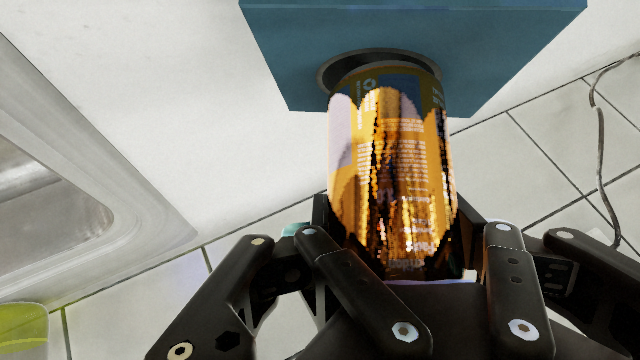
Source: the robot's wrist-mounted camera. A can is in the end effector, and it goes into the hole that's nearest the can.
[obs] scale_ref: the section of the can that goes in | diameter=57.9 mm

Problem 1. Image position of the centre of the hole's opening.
(376, 81)
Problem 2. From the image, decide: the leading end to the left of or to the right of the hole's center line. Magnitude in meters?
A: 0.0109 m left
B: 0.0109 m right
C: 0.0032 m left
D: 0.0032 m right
D
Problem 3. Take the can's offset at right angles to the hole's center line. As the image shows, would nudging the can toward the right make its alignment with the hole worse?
Yes
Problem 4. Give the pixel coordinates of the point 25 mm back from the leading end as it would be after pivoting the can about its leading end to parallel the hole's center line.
(380, 135)
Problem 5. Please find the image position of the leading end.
(382, 89)
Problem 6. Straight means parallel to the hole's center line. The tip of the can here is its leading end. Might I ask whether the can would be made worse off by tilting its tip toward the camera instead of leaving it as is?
No
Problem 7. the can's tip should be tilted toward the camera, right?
yes
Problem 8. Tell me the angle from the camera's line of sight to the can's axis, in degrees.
58
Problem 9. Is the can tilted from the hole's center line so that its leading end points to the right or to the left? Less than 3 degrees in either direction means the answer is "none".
Left
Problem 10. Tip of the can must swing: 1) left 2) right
2
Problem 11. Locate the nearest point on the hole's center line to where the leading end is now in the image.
(376, 92)
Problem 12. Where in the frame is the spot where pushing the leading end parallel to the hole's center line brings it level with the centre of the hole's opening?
(383, 78)
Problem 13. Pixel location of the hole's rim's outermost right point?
(434, 81)
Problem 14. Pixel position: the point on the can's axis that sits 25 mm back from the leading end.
(385, 133)
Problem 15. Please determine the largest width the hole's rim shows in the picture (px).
113
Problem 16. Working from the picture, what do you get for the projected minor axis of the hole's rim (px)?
51
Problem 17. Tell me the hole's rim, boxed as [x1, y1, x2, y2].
[322, 52, 434, 103]
